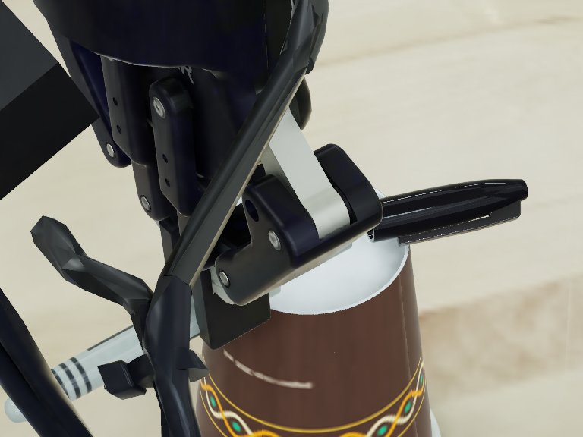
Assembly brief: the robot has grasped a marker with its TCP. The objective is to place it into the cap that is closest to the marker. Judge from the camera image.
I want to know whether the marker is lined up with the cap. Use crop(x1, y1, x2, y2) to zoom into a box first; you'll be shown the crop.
crop(300, 180, 400, 280)
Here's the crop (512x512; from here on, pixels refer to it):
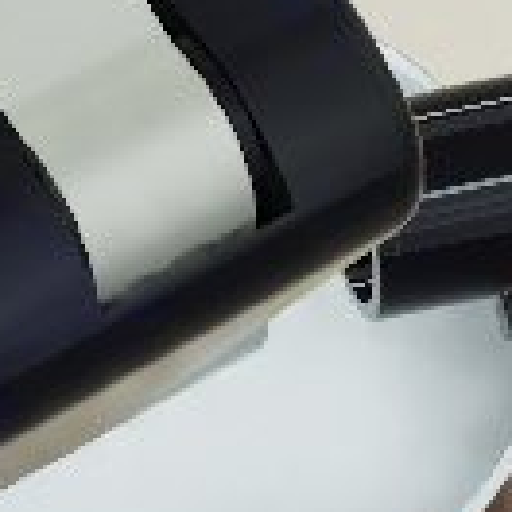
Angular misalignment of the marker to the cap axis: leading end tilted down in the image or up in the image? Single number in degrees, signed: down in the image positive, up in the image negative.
-15
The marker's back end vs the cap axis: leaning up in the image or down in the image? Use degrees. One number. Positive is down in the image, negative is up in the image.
+15
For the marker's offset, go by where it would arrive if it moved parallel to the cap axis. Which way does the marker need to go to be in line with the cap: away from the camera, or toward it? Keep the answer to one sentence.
It needs to go away from the camera.
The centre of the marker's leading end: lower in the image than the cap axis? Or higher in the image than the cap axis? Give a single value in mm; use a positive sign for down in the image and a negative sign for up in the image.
+2.1
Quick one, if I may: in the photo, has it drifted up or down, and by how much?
Down, 2.1 mm
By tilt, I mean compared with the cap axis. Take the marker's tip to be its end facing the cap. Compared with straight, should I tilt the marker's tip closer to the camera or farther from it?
Closer to the camera.
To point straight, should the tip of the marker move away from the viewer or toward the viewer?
toward
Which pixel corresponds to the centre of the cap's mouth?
[348, 219]
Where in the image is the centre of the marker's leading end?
[223, 283]
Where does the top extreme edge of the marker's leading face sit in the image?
[190, 214]
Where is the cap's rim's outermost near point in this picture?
[366, 215]
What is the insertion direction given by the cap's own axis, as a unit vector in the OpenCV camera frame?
[0.96, -0.21, 0.17]
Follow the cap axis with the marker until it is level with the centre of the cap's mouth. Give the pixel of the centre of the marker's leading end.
[381, 249]
